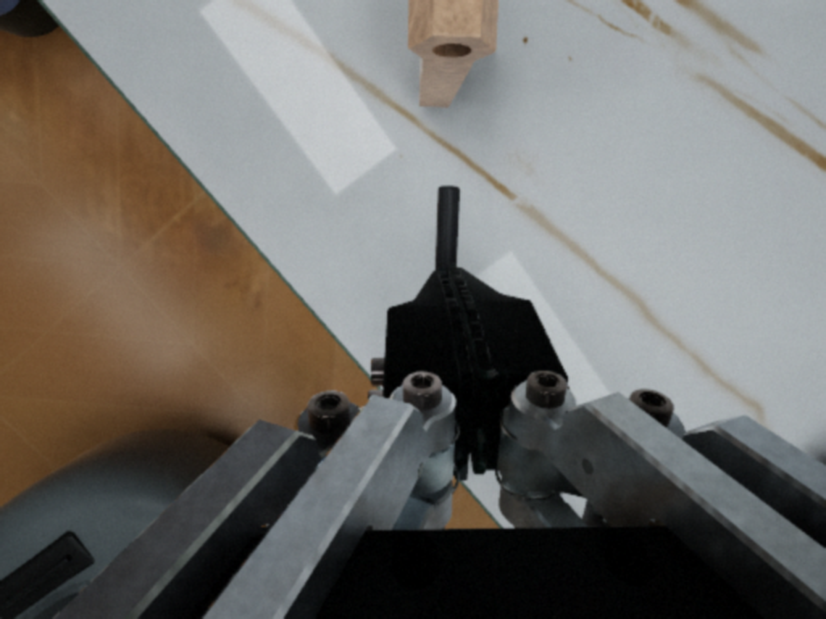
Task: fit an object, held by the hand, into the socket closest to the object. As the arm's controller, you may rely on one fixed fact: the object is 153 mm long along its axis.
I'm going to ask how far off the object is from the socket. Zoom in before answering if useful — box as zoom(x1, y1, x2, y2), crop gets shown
zoom(270, 0, 590, 320)
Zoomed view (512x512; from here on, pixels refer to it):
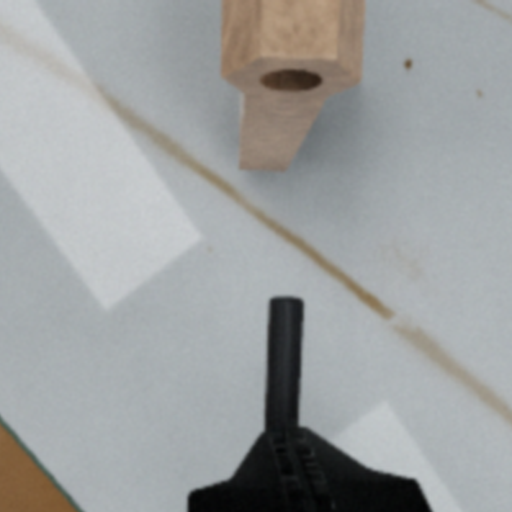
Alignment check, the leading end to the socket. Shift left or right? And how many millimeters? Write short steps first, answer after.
Leading end at (286, 297), socket at (291, 80)
Gap along the axis ≈ 31.8 mm
Pushed straight in, it lands at (294, 86)
Its miss has a component of 3.6 px right
Scale that way ≈ 6.54 px/mm
Offset = 3.6 / 6.54 = 0.6 mm
Final answer: left, 0.6 mm
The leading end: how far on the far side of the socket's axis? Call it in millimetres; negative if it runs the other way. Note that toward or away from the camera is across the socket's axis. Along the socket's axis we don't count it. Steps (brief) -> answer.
Leading end at (286, 297), socket at (291, 80)
Gap along the axis ≈ 31.8 mm
Pushed straight in, it lands at (294, 86)
Its miss has a component of 5.4 px away from the camera
Scale that way ≈ 2.26 px/mm
Offset = 5.4 / 2.26 = 2.4 mm
Final answer: 2.4
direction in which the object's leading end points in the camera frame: [0.03, -0.98, -0.19]
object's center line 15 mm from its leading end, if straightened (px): (282, 390)
